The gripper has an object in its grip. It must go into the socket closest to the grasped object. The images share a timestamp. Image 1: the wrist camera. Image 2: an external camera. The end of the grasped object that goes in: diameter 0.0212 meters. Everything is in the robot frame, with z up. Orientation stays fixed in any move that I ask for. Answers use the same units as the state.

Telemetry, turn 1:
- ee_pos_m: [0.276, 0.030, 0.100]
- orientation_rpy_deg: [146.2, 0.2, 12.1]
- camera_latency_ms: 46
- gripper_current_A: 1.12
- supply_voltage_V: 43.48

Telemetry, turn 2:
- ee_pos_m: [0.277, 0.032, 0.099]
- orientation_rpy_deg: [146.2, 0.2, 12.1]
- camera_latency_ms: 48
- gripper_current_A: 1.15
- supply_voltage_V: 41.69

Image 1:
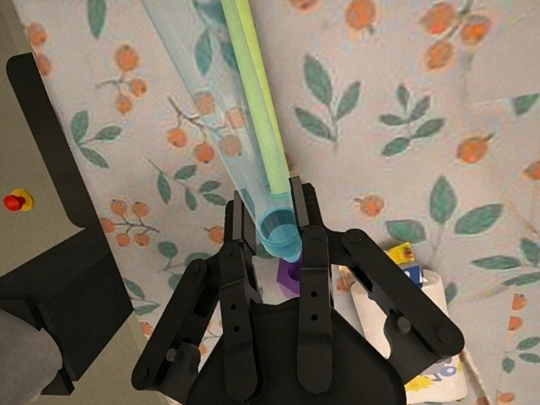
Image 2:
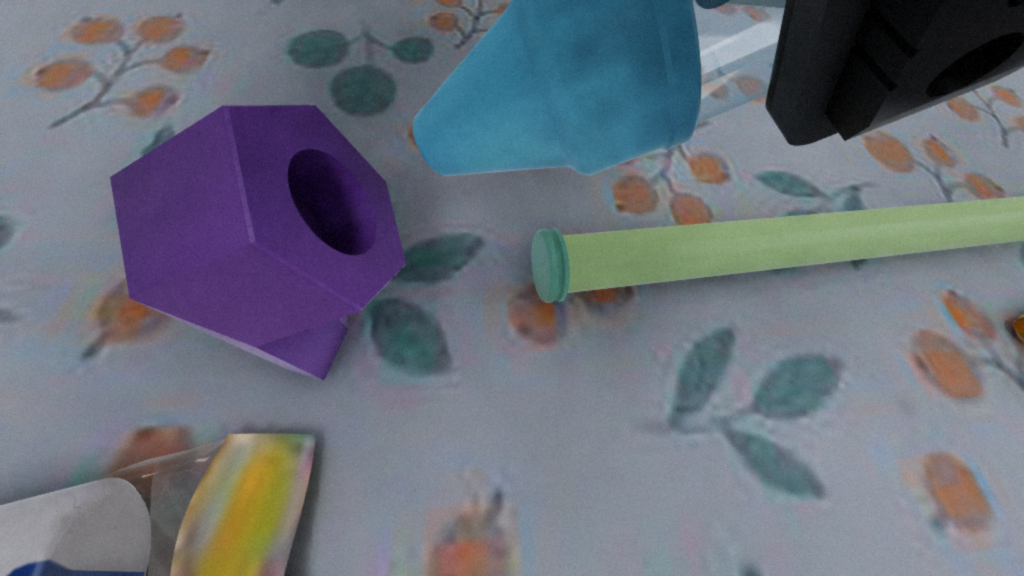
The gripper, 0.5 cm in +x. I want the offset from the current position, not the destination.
[0.005, 0.000, 0.000]
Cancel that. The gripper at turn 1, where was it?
[0.276, 0.030, 0.100]
